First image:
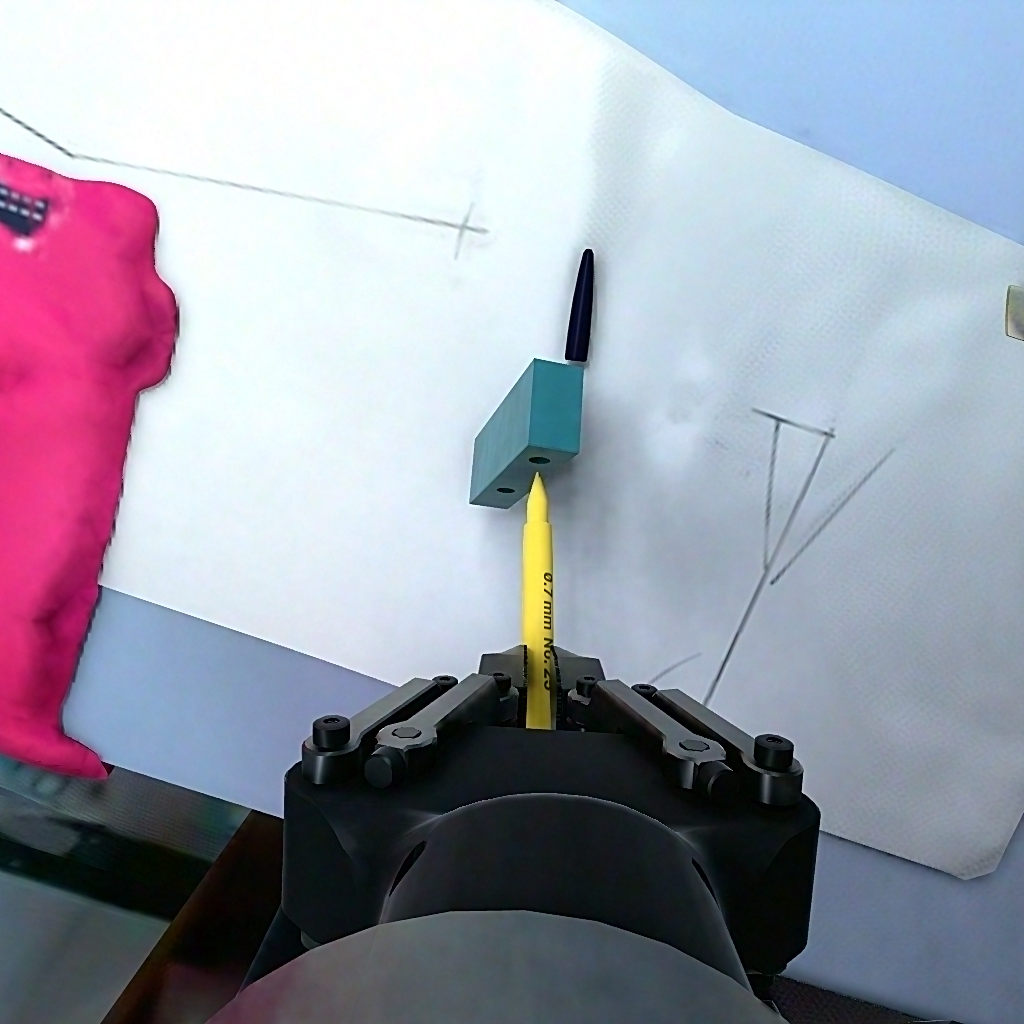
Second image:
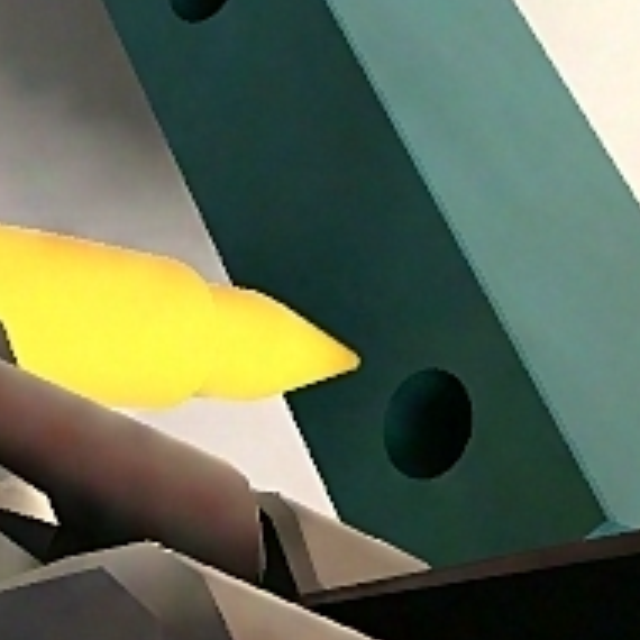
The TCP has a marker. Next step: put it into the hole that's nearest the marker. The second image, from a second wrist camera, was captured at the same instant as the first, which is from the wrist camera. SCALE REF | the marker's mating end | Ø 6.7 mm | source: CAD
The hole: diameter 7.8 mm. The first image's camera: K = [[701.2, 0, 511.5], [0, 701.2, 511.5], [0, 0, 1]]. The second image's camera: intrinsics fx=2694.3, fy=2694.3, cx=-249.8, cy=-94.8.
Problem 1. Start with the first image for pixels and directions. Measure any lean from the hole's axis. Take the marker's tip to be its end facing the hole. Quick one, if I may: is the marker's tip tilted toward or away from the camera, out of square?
Away
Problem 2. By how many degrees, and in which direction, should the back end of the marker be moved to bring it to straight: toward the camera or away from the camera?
10.0°, away from the camera
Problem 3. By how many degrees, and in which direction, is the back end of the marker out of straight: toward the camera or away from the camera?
10.0°, toward the camera
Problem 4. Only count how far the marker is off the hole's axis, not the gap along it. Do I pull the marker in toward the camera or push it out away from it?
Pull it in toward the camera, 6 mm.
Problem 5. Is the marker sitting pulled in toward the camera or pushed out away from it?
Pushed out away from the camera, 6 mm.
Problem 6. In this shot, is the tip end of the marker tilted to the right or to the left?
It's tilted to the left.
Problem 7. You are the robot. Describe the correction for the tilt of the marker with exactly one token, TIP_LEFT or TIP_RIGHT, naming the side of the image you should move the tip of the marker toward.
TIP_RIGHT
